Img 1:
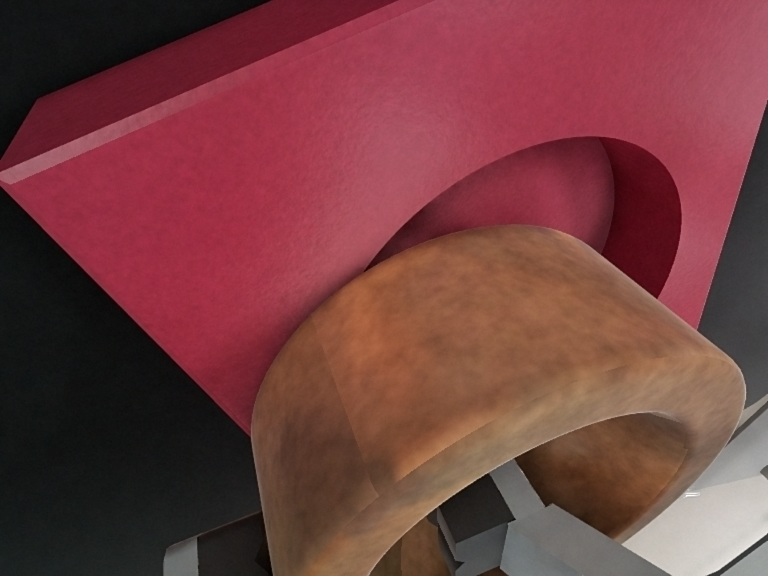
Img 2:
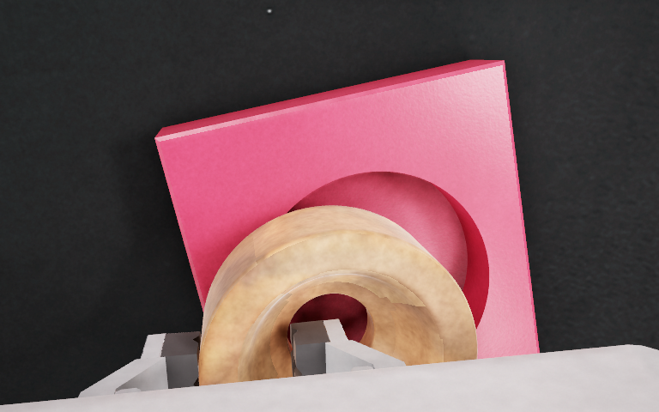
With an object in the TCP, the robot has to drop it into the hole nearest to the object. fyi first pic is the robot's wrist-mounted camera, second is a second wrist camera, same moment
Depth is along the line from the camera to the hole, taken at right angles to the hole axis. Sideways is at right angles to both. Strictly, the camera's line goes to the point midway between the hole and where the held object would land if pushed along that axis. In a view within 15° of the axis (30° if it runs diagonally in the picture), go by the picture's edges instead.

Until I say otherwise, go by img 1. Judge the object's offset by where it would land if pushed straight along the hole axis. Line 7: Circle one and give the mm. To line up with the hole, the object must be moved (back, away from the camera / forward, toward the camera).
Forward, toward the camera, 1.2 mm

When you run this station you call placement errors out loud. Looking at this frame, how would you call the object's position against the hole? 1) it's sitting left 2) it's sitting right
1

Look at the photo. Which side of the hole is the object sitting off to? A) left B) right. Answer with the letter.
A

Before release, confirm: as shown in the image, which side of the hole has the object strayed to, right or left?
Left
